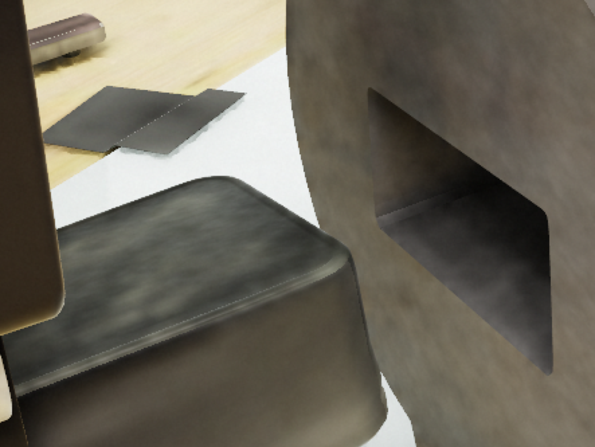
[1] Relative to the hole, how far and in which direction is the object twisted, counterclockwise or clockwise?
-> It's twisted 9.7° counterclockwise.

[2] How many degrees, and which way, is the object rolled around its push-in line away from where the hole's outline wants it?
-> 9.7° counterclockwise.

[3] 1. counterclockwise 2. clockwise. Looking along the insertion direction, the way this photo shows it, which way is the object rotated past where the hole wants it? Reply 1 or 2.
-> 1

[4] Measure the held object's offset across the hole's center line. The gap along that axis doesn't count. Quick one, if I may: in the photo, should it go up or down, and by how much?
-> Up, 1.6 mm
